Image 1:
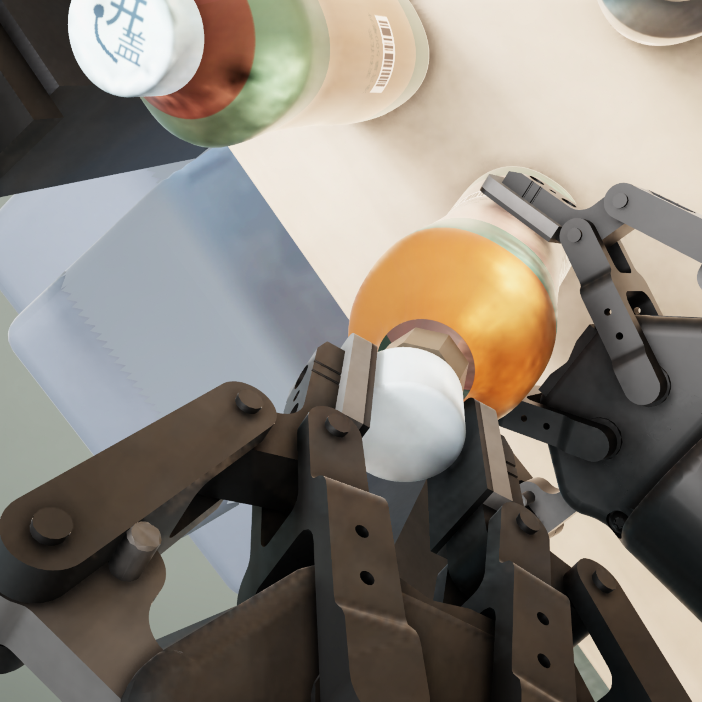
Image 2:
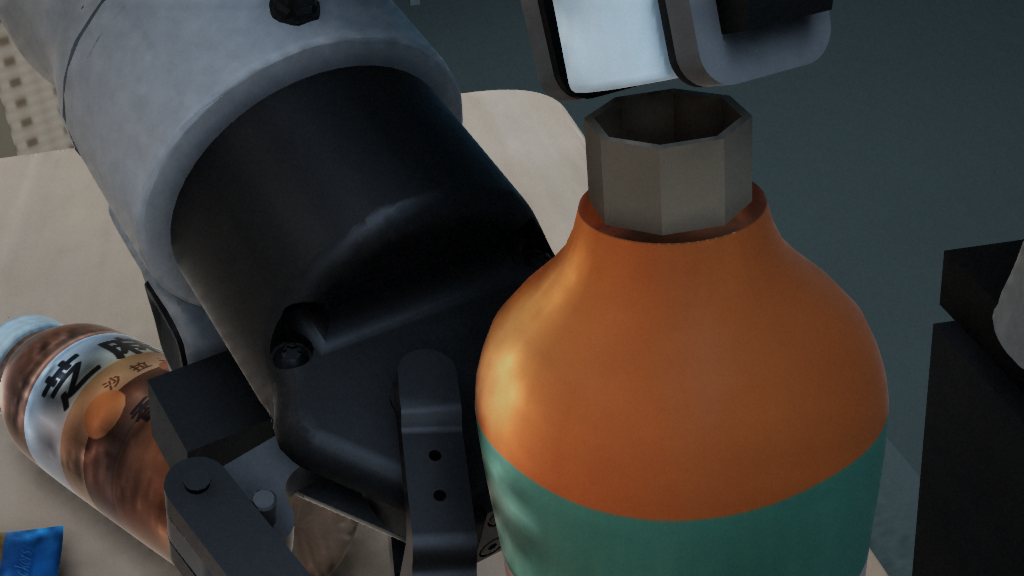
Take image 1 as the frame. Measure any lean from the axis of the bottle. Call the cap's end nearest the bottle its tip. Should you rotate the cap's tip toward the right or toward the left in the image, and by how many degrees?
Toward the right, 13.7°
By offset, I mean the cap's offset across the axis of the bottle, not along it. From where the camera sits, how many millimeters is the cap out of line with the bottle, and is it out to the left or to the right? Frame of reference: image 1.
1.0 mm, to the left
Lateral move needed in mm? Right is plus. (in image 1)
1.0 mm
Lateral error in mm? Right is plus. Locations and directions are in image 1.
-1.0 mm
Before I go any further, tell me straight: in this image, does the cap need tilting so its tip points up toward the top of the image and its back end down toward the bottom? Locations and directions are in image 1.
No
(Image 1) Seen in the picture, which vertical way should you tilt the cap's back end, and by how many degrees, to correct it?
Up, 11.2°
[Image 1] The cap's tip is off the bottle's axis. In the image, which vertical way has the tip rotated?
Up
